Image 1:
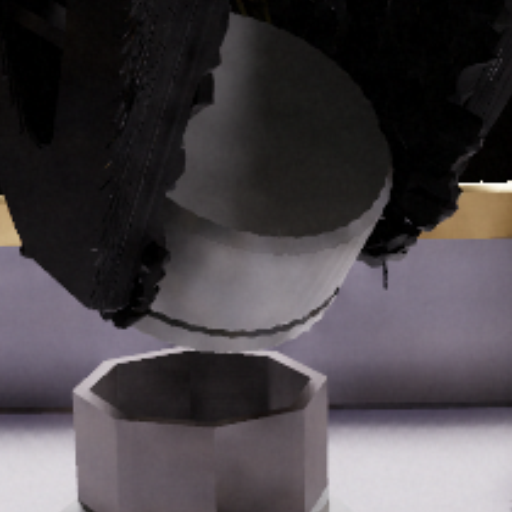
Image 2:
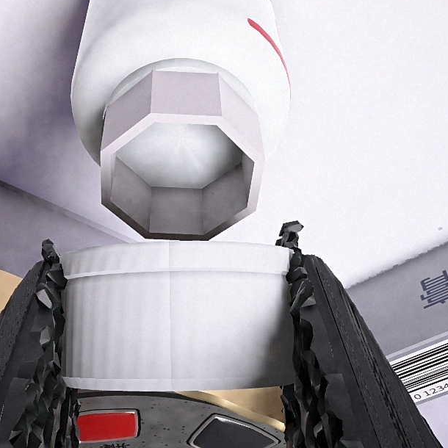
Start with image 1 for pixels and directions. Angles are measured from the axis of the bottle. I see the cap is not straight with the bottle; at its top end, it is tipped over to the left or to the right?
It is tipped to the right.
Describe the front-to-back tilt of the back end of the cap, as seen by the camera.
Leaning toward the camera
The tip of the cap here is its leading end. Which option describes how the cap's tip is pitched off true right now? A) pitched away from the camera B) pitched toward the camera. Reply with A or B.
A
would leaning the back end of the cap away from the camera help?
yes
